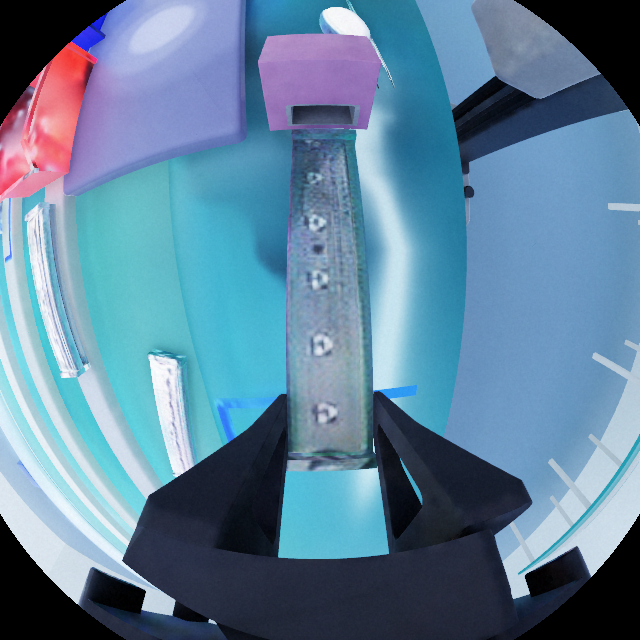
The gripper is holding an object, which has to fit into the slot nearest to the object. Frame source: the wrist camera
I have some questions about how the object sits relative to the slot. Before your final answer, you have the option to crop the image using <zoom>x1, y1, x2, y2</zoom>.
<zoom>140, 40, 470, 370</zoom>
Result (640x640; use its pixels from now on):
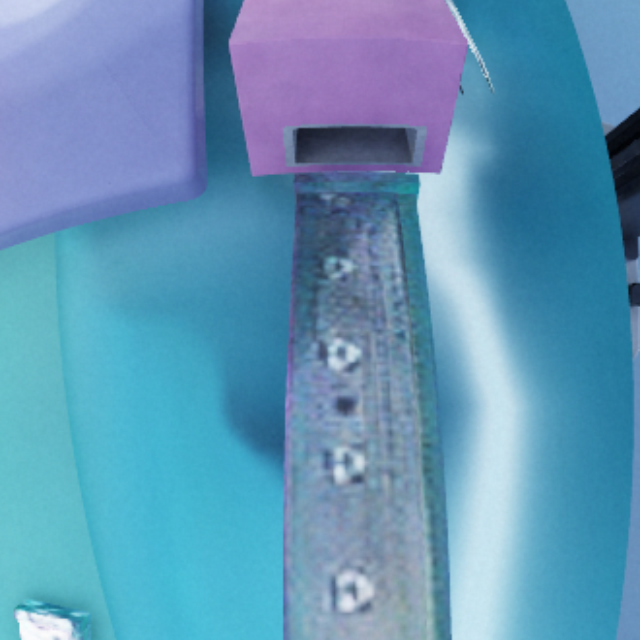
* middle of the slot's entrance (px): (354, 144)
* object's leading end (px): (356, 185)
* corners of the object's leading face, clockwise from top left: (294, 171), (419, 172), (414, 202), (297, 201)
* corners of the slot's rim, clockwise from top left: (292, 128), (417, 128), (412, 163), (295, 163)
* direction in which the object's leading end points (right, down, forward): [-0.01, -0.99, 0.16]
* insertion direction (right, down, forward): [-0.04, -0.99, 0.16]
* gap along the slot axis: 21.1 mm
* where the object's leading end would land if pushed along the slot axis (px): (353, 150)

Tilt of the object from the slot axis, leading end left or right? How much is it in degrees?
right, 1.2°

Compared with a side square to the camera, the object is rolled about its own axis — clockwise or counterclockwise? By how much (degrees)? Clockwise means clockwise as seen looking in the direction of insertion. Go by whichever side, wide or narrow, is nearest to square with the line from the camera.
clockwise, 2.7°

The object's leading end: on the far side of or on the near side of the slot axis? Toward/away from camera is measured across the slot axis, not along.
far side

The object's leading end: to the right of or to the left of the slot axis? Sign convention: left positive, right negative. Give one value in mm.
+0.5
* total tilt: 1.3°
